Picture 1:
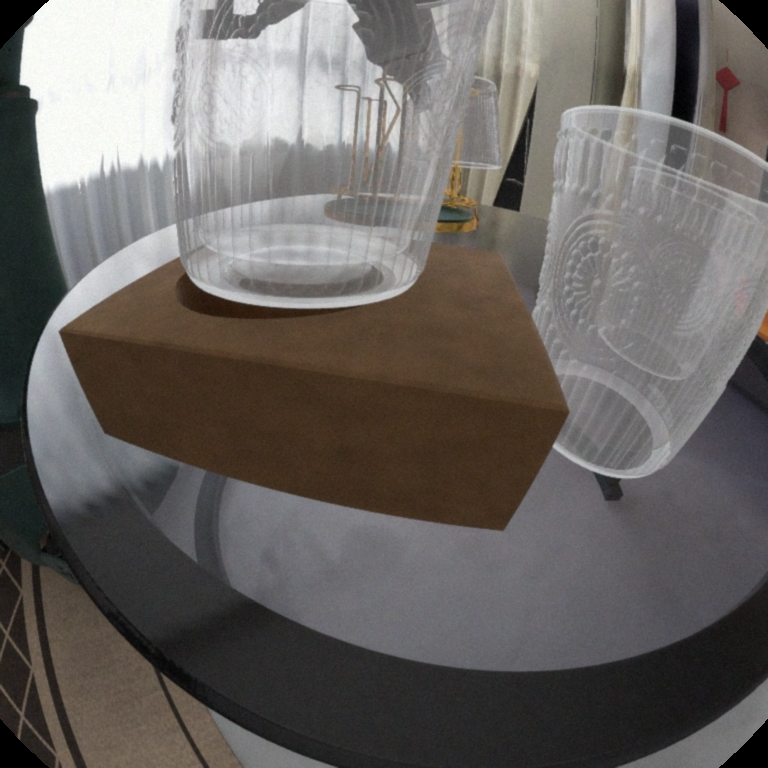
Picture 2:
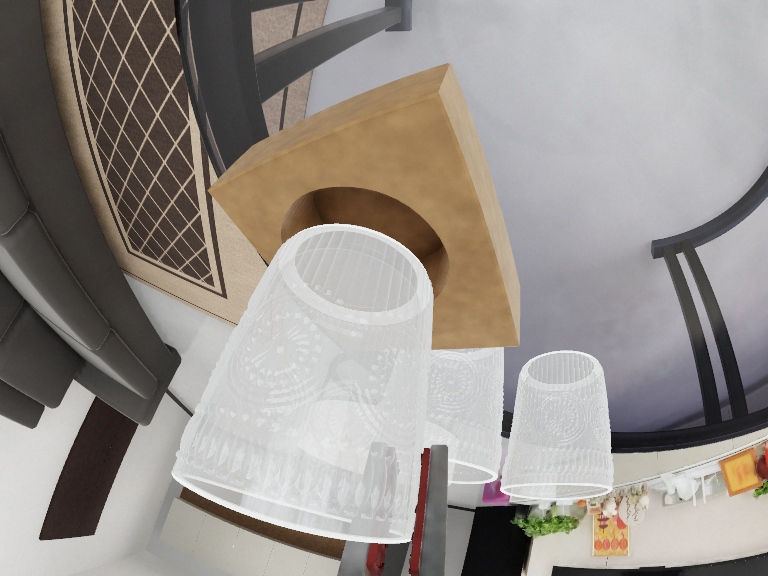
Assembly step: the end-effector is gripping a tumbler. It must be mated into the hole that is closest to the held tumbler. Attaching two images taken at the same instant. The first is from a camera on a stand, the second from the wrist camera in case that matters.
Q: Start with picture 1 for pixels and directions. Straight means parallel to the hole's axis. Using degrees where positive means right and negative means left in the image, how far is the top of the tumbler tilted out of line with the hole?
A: 5°
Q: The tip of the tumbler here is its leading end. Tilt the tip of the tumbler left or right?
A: Right
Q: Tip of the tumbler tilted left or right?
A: Left
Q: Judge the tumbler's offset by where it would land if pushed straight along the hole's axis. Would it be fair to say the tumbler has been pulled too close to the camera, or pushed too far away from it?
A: pulled
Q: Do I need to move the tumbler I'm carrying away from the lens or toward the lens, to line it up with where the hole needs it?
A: I need to move it away from the lens.
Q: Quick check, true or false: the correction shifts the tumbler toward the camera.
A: False
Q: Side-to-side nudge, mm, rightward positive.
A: -3.6 mm
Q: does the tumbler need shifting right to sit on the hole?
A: no
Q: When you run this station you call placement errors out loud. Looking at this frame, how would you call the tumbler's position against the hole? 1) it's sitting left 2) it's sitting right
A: 2
